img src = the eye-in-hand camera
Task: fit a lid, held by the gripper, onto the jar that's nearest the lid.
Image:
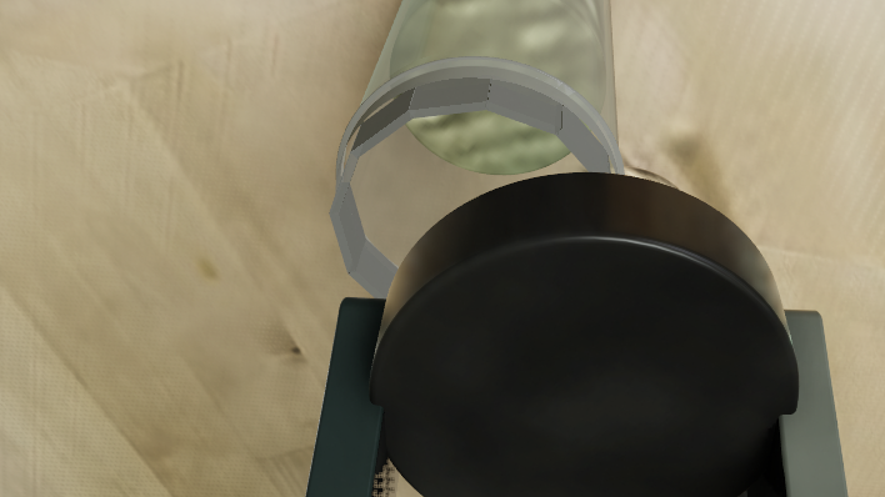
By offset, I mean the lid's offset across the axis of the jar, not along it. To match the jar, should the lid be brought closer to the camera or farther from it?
Farther

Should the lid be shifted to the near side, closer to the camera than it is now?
No

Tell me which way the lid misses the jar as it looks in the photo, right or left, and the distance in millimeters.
Right, 16.3 millimeters

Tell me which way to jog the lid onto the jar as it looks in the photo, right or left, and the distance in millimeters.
Left, 16.3 millimeters

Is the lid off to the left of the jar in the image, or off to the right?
It's off to the right.
